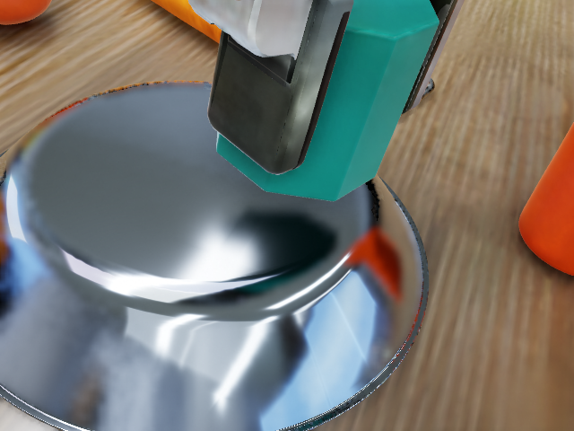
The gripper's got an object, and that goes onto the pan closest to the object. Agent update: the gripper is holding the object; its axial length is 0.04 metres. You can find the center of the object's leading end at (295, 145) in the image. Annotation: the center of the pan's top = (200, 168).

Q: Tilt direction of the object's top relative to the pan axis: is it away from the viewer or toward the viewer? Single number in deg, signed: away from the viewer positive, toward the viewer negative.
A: -1

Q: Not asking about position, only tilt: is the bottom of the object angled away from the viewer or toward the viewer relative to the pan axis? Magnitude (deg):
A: away, 1°

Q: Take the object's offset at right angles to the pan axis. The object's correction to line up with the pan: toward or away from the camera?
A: Away

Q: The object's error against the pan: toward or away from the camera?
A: Toward

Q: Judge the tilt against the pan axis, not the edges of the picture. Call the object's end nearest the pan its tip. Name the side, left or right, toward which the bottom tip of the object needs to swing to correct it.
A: right
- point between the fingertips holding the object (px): (315, 116)
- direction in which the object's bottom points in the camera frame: [-0.22, 0.72, 0.66]
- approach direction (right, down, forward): [-0.14, 0.74, 0.66]
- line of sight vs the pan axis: 52°
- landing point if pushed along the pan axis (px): (285, 201)
